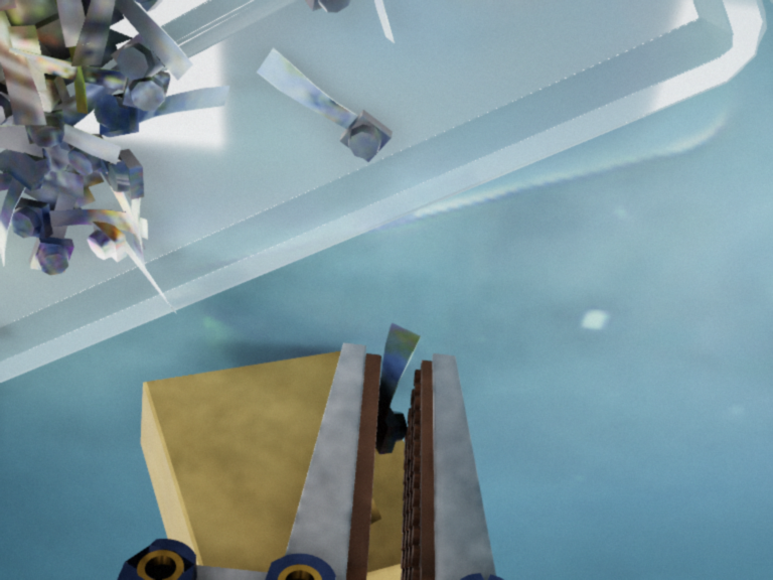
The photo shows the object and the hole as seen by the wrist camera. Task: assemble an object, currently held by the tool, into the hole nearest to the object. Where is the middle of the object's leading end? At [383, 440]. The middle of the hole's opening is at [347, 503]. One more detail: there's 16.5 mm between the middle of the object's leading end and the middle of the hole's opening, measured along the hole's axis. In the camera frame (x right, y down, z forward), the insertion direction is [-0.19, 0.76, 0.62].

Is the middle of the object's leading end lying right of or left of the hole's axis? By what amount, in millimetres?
Right, 3.7 mm
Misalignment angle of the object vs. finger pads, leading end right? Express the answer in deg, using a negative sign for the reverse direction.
-6
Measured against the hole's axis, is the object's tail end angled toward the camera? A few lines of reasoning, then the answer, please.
If it were straight, the object would be seen about 42° from end-on
It's seen about 47° from end-on
Its tail end leans 47 - 42 = 5° away from the camera, so its leading end points toward the camera
Answer: No
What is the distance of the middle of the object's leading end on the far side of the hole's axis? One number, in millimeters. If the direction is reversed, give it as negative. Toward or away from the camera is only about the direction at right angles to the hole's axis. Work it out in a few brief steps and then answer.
Leading end at [383, 440], hole at [347, 503]
Gap along the axis ≈ 16.5 mm
Pushed straight in, it lands at [368, 491]
Its miss has a component of 18.4 px away from the camera
Scale that way ≈ 3.8 px/mm
Offset = 18.4 / 3.8 = 4.8 mm
Answer: 4.8
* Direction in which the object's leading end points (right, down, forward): [-0.21, 0.80, 0.56]
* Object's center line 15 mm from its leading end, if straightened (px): [398, 388]
